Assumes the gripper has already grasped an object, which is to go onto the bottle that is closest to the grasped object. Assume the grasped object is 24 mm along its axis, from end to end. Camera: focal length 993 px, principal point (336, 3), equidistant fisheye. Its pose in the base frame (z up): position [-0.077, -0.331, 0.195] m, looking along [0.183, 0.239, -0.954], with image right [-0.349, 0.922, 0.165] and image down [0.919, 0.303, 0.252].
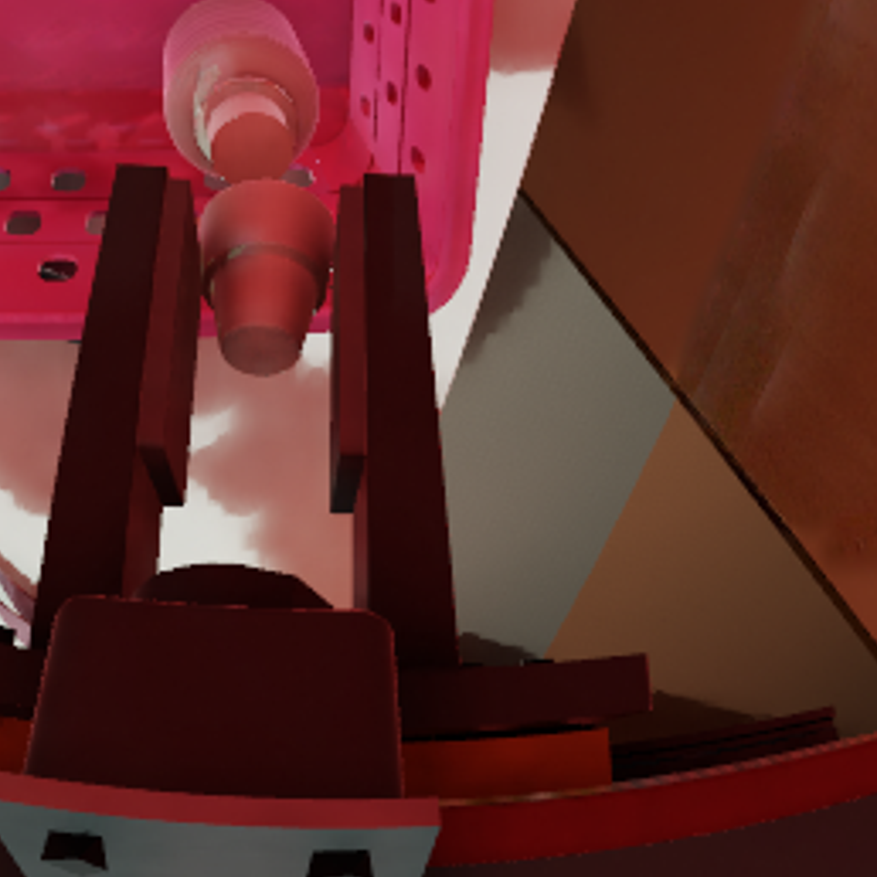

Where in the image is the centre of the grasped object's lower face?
(267, 231)

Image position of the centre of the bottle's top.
(252, 151)

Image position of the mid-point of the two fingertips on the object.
(266, 231)

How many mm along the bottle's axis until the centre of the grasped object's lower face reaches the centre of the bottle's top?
30 mm

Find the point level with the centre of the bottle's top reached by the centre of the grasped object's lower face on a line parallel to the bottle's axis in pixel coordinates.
(250, 150)

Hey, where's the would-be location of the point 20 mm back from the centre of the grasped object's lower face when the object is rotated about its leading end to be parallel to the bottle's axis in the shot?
(284, 303)

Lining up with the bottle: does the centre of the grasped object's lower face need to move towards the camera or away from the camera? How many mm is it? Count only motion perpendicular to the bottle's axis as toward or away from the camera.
0 mm

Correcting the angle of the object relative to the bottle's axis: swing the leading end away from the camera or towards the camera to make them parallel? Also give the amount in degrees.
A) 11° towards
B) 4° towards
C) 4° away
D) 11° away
D

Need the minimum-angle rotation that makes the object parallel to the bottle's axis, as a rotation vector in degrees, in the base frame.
[-4, -14, 0]

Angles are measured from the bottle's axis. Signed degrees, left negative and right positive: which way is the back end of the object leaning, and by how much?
-10°

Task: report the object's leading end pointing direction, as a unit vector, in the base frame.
[-0.25, 0.06, -0.97]

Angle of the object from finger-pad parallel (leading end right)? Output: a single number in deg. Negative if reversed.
0

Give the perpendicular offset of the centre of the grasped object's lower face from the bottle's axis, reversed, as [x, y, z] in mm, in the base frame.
[0.0, 0.4, 0.0]

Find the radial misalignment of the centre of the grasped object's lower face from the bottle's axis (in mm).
0 mm
